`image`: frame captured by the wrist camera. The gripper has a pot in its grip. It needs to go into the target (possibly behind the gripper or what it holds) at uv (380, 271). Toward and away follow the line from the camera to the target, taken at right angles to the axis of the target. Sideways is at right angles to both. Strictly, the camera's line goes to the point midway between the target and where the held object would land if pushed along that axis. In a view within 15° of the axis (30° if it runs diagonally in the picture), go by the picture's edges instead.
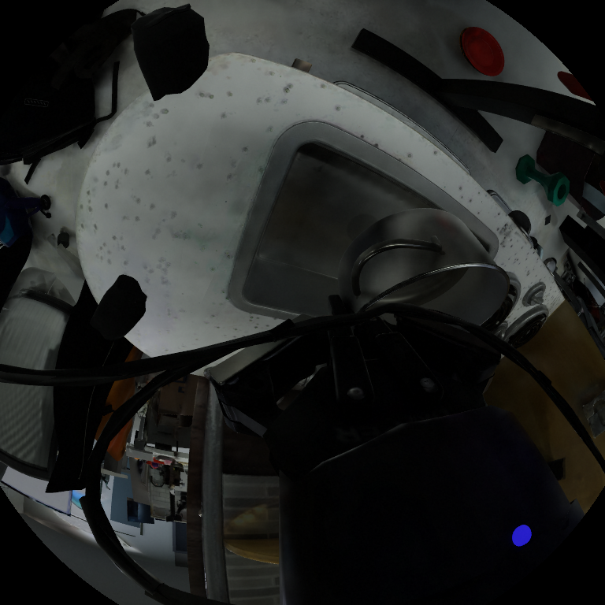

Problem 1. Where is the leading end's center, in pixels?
(404, 259)
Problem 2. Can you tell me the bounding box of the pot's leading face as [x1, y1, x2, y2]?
[344, 209, 459, 295]
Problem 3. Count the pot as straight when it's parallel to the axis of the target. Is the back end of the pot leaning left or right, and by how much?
Left, 6°
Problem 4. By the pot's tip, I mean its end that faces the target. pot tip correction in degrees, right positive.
-6
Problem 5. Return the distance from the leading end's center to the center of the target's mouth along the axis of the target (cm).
1.68
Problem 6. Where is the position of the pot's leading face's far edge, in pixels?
(418, 287)
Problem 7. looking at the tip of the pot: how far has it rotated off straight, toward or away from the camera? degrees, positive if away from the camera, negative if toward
-9°
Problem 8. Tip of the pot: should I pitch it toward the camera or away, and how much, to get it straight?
Away, 9°
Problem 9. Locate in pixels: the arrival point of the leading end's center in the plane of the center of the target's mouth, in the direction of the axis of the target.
(397, 248)
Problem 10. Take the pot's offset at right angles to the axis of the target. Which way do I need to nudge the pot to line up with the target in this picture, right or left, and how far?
Left, 24.4 mm
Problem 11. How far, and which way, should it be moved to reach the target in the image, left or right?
24.4 mm left
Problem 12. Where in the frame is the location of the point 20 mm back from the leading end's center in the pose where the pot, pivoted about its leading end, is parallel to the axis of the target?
(414, 274)
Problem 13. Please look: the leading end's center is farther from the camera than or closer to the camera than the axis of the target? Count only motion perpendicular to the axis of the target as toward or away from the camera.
Closer
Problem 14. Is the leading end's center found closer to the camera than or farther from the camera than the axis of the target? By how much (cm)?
1.44 cm closer
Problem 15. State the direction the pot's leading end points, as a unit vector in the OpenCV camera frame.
[-0.08, -0.83, 0.55]
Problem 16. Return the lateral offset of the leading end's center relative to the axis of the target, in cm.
2.83
